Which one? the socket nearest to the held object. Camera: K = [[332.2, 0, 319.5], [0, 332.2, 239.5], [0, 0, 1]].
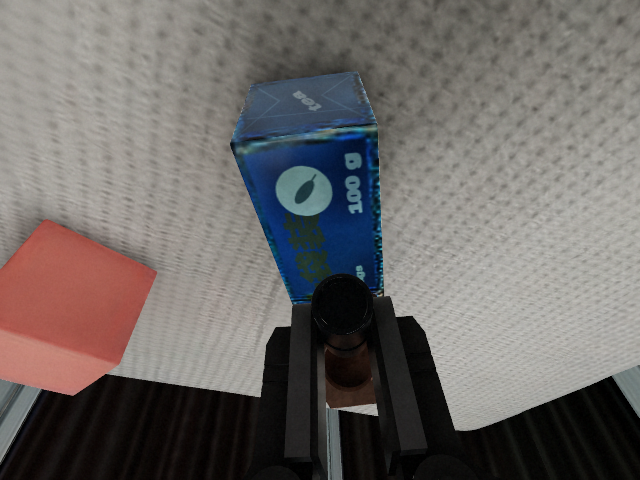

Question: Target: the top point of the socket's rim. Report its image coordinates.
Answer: (347, 335)

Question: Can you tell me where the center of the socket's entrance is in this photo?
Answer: (348, 363)

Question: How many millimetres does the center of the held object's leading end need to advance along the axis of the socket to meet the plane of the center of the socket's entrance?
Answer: Can't tell exactly from nearly end-on: about 2 to 16 mm. A look from the side would help.

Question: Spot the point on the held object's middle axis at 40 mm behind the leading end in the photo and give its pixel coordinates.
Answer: (342, 306)

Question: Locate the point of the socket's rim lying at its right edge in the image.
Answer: (374, 363)

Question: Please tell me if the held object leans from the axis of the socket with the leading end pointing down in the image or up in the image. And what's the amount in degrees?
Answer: down, 9°

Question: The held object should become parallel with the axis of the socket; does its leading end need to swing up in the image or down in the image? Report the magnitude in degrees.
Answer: up, 9°

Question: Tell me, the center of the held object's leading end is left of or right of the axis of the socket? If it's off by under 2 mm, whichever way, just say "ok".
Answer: ok

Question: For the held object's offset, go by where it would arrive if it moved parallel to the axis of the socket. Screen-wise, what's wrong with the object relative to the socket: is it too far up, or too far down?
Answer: It's too far up on the screen.

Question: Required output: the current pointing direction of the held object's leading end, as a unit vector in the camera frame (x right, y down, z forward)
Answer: [0.09, 0.41, 0.91]

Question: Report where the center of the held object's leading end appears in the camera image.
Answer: (345, 333)

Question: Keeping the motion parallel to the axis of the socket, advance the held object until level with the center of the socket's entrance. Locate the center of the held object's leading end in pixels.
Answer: (346, 333)

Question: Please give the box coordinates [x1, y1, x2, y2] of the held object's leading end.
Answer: [322, 310, 368, 358]

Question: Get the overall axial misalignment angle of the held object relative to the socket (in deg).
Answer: 9°
